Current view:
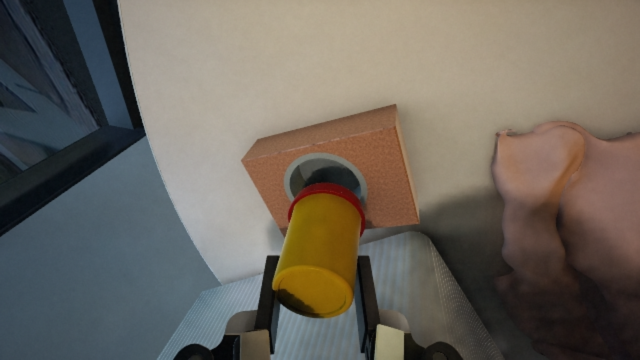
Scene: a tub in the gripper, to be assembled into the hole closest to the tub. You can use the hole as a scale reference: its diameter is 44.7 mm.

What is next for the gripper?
Swing the tub's tail end 3 deg left and 3 deg away from the camera, pivoting on its leading end. Shift the tub 6 mm left and 4 mm toward the camera. Then slide it straight in.
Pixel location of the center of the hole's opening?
(324, 189)
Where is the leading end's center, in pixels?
(327, 211)
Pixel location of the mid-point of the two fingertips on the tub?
(317, 265)
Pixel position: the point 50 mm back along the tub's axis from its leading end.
(314, 282)
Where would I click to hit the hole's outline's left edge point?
(289, 178)
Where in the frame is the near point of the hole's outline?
(333, 160)
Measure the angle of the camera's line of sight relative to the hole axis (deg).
39 deg
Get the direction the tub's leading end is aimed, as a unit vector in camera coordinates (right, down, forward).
[0.15, -0.55, 0.82]
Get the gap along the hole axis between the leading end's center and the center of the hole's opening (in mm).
13 mm
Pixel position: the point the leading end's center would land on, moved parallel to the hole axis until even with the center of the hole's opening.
(331, 197)
